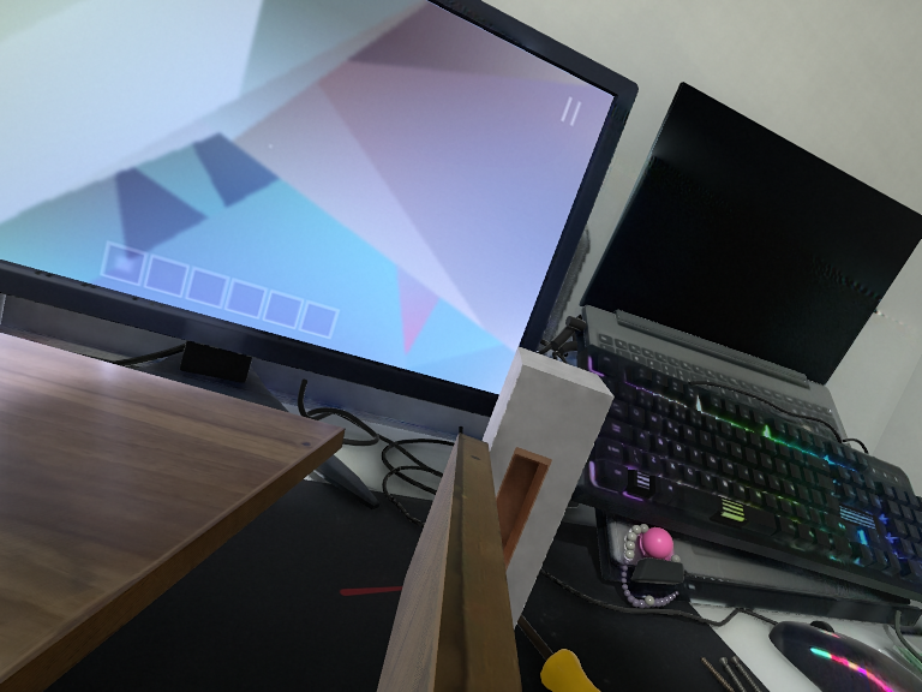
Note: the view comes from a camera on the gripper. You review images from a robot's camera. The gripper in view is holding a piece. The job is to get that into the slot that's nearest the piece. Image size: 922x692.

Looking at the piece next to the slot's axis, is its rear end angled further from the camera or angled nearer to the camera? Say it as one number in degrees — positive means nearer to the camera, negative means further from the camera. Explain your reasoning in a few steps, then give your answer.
If it were straight, the piece would be seen about 28° from end-on
It's seen about 20° from end-on
Its rear end leans 28 - 20 = 8° nearer to the camera, so its leading end points further from the camera
So: 8

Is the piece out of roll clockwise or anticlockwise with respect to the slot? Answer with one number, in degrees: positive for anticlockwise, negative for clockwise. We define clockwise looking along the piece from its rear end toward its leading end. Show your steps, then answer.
Across its leading end, its midline runs from (431, 505) to (461, 516)
Matched to the slot, that would run from (431, 505) to (461, 516)
So it's rolled about 0°
So: 0

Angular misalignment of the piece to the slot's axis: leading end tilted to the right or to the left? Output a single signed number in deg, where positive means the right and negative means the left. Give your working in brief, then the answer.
Leading end at (446, 511)
50 mm back along its center line: (439, 566)
If it were straight, that would be at (434, 587)
The difference has a component of 4.1 px to the right
At about 3.1 px/mm, that's 4.1 / 3.1 = 1.3 mm
Its rear end leans asin(1.3 / 50) = 1° that way, so its leading end points to the left
So: -1

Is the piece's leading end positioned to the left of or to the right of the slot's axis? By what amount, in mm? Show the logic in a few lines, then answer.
Leading end at (446, 511), slot at (504, 527)
Gap along the axis ≈ 13.0 mm
Pushed straight in, it lands at (448, 496)
Its miss has a component of 56.9 px to the left
Scale that way ≈ 2.3 px/mm
Offset = 56.9 / 2.3 = 24.7 mm
So: 24.7 mm left

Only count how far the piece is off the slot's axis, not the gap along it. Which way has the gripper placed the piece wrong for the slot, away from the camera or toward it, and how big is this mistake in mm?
Toward the camera, 13.0 mm.

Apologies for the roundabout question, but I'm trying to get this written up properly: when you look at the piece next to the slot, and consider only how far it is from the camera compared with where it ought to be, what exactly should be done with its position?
Move it farther from the camera

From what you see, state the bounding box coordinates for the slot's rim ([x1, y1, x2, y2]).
[462, 453, 548, 596]

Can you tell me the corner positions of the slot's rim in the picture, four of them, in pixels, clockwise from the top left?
(515, 453), (548, 465), (493, 596), (462, 585)

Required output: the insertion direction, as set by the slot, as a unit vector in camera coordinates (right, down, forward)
[0.05, -0.20, 0.98]

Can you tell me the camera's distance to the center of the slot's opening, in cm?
25.6 cm

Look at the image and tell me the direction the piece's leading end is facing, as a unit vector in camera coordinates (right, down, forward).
[0.02, -0.06, 1.00]
